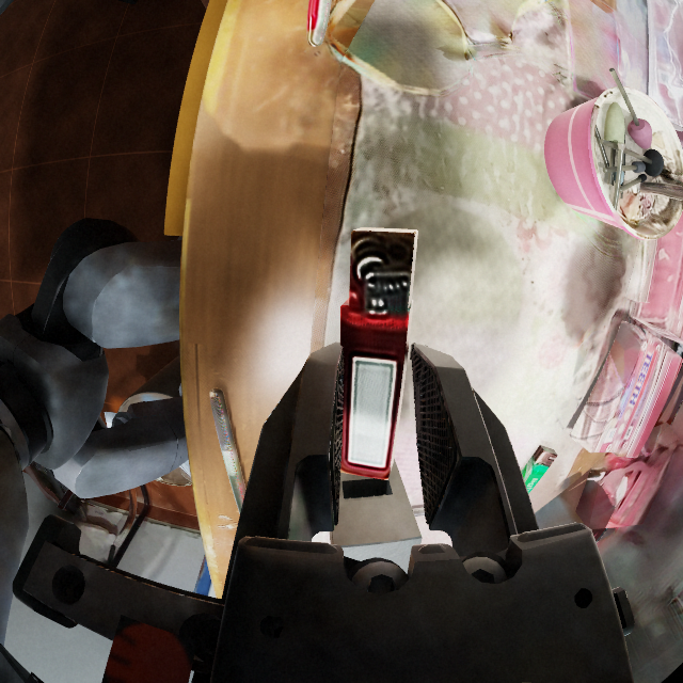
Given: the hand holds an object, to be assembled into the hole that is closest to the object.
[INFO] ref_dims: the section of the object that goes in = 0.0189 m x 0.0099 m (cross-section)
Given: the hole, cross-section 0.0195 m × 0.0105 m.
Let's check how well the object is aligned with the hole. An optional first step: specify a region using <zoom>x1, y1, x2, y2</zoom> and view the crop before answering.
<zoom>210, 280, 510, 580</zoom>
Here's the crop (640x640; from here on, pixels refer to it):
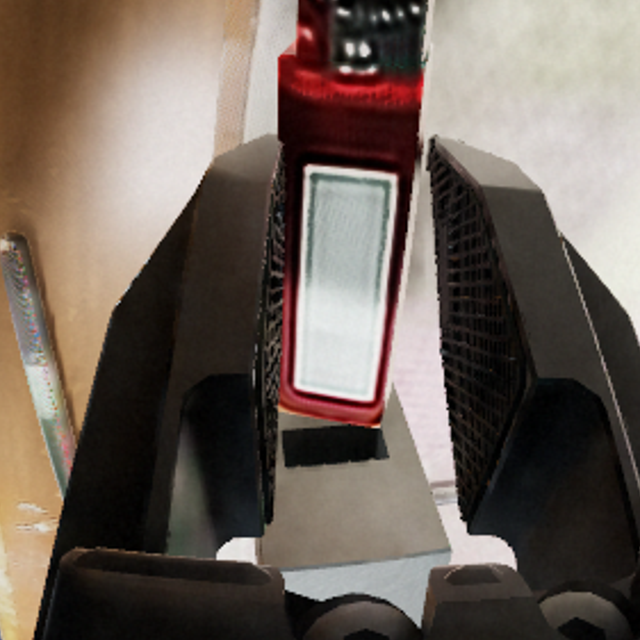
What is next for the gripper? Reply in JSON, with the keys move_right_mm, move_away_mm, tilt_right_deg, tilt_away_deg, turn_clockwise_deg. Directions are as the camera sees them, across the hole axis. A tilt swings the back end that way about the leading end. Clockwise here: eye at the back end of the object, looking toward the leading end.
{"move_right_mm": 0.5, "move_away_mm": 0.5, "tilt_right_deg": -1, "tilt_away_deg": 6, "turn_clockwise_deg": -23}
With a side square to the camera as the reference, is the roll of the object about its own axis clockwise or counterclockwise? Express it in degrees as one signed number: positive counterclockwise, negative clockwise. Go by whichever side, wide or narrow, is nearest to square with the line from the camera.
-11
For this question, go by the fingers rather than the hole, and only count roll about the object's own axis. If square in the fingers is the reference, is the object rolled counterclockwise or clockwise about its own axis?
clockwise
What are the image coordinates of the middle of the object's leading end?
(333, 404)
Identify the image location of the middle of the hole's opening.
(334, 444)
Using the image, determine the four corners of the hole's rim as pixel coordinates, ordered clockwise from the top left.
(279, 430), (379, 421), (390, 458), (285, 468)
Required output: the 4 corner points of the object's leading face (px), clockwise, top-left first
(290, 376), (390, 395), (379, 435), (274, 413)
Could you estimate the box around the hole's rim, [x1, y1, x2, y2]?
[279, 421, 390, 468]
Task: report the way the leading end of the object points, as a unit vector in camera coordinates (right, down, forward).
[0.00, 0.90, 0.44]
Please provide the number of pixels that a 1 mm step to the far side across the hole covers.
3.7
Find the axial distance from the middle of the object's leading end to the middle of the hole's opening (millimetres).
11 mm
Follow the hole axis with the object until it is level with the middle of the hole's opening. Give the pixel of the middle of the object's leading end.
(331, 446)
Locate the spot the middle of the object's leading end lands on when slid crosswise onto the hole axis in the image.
(336, 402)
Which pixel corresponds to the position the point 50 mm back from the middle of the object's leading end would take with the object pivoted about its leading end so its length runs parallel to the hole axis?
(343, 144)
